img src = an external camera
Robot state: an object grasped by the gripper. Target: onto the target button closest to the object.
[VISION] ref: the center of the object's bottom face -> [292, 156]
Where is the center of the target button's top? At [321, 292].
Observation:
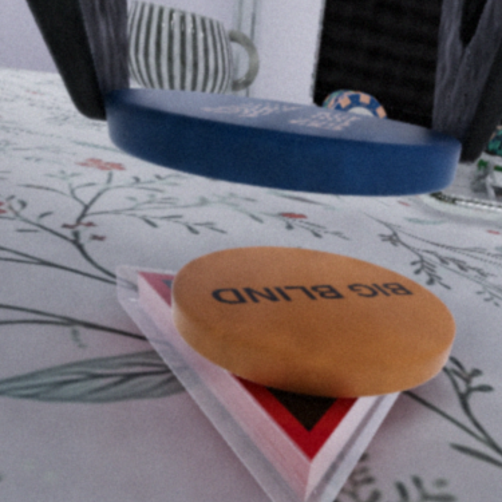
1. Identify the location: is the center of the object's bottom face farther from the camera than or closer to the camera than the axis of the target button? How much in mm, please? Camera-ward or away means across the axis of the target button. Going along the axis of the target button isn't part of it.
closer, 0.9 mm

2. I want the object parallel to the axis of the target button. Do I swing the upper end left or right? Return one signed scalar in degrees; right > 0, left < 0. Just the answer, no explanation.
3

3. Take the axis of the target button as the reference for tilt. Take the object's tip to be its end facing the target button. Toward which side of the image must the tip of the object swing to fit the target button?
Left

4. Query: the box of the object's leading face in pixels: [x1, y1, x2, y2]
[109, 128, 453, 198]

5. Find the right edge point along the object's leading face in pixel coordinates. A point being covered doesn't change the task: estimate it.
[449, 178]

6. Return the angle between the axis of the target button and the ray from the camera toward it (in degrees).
68°

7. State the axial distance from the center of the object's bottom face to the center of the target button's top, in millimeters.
21.1 mm

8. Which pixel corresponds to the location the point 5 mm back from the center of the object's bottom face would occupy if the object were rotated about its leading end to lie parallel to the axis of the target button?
[296, 120]
